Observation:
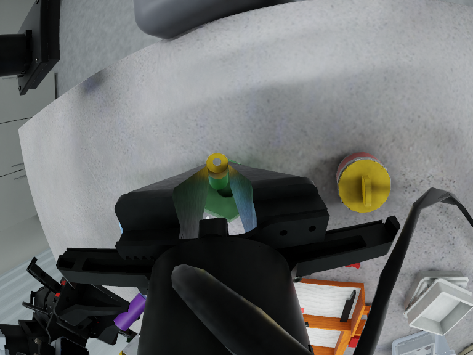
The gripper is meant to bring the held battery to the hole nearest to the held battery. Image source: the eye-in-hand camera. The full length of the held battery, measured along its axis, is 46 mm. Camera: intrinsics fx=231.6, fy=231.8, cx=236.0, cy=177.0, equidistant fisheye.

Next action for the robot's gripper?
Shift the held battery 7 mm right and 5 mm closer to the camera. Then push it straight in.
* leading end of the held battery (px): (218, 181)
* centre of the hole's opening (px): (226, 186)
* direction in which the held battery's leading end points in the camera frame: [-0.05, 0.32, 0.95]
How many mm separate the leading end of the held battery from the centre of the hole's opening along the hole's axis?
Can't tell exactly at this size: roughly 0 to 19 mm. A closer look would settle it.
